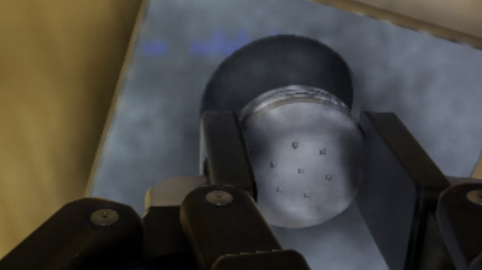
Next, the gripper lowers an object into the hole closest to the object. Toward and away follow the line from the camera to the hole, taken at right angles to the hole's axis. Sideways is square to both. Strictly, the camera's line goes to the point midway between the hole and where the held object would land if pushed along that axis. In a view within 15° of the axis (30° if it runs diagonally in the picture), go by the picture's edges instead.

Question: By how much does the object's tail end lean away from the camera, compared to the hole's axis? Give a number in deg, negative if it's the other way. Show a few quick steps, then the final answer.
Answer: Leading end at (292, 149)
10 mm back along its center line: (301, 169)
If it were straight, that would be at (301, 169)
The difference has a component of 0.2 px farther from the camera
At about 4.24 px/mm, that's 0.2 / 4.24 = 0.0 mm
Its tail end leans asin(0.0 / 10) = 0° that way
Answer: 0

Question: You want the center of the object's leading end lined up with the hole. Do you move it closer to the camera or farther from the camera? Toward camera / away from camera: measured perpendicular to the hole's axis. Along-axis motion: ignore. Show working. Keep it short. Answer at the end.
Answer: Leading end at (292, 149), hole at (280, 112)
Gap along the axis ≈ 4.0 mm
Pushed straight in, it lands at (289, 142)
Its miss has a component of 30.8 px farther from the camera
Scale that way ≈ 4.04 px/mm
Offset = 30.8 / 4.04 = 7.6 mm
Answer: Closer

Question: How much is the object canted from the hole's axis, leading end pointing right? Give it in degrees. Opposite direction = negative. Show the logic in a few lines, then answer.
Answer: Leading end at (292, 149)
10 mm back along its center line: (301, 169)
If it were straight, that would be at (301, 169)
The difference has a component of 0.7 px left
At about 4.81 px/mm, that's 0.7 / 4.81 = 0.1 mm
Its tail end leans asin(0.1 / 10) = 1° that way, so its leading end points right
Answer: 1

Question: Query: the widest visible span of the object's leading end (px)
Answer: 139 px

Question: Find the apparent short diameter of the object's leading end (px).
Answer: 122 px

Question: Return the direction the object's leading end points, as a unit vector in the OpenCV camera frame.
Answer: [0.00, -0.36, 0.93]

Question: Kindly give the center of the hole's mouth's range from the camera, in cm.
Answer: 17.8 cm

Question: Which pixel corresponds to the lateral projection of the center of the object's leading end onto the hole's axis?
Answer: (283, 119)

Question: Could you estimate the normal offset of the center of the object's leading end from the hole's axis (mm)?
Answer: 7.7 mm
